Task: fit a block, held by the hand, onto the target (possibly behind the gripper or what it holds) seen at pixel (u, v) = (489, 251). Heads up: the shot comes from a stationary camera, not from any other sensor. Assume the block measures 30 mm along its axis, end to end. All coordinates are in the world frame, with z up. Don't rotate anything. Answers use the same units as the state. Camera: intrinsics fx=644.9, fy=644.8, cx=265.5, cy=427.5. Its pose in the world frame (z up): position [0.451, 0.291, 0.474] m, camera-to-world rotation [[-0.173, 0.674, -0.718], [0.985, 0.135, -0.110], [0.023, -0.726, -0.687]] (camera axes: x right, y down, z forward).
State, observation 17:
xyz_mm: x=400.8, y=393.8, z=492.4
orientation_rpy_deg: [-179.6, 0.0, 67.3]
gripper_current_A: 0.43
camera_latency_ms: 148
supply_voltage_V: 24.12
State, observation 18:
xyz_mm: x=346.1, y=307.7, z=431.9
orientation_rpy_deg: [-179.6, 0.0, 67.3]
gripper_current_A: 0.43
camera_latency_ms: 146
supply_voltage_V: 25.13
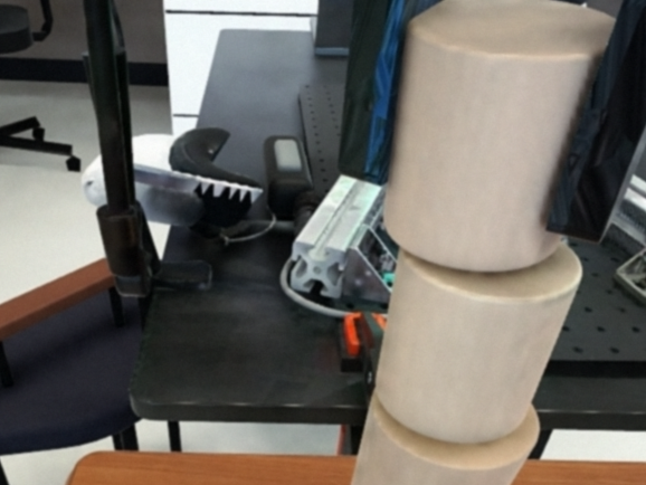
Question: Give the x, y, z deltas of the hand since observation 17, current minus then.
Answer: x=-54.7, y=-86.1, z=-60.5
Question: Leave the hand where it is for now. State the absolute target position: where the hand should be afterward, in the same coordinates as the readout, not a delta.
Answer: x=346.1, y=307.7, z=431.9
